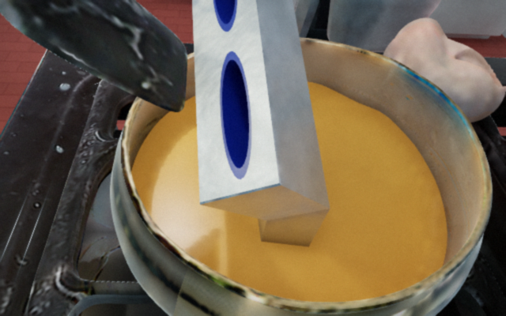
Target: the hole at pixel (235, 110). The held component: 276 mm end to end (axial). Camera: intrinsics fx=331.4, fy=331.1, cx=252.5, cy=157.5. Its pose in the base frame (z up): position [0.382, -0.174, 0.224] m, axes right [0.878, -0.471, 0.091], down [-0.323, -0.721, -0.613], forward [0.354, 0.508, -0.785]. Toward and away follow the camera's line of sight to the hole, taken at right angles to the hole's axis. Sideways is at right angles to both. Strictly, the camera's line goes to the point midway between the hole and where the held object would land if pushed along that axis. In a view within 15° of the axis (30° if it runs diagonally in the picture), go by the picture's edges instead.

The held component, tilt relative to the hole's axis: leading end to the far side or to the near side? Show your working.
Leading end at [186, 79]
30 mm back along its center line: [118, 34]
If it were straight, that would be at [124, 36]
The difference has a component of 7.6 px to the far side
At about 1.66 px/mm, that's 7.6 / 1.66 = 4.6 mm
Its rear end leans asin(4.6 / 30) = 9° that way, so its leading end points to the near side
Answer: Near side
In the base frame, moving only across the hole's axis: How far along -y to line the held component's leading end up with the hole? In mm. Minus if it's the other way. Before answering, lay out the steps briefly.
Move toward the bottom of the picture ≈ -1.2 mm, along [-0.74, -0.27, -0.61]
Move to the far side ≈ -25.5 mm, along [-0.21, 0.96, -0.17]
y: -1.2 × -0.27 + -25.5 × 0.96 = -24.2 mm
Answer: +24.2
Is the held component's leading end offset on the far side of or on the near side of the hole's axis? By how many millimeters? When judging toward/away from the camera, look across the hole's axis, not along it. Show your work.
Leading end at [186, 79], hole at [235, 110]
Gap along the axis ≈ 4.7 mm
Pushed straight in, it lands at [194, 85]
Its miss has a component of 47.9 px to the far side
Scale that way ≈ 1.88 px/mm
Offset = 47.9 / 1.88 = 25.5 mm
Answer: 25.5 mm to the far side
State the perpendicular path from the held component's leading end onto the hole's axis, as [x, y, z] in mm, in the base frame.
[6.2, -24.3, 5.1]
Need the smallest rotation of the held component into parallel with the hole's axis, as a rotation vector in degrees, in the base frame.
[6, 4, 5]
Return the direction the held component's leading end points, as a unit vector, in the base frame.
[0.68, -0.14, -0.72]
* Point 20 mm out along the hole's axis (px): [200, 85]
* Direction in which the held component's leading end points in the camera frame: [0.60, 0.32, 0.73]
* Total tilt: 9°
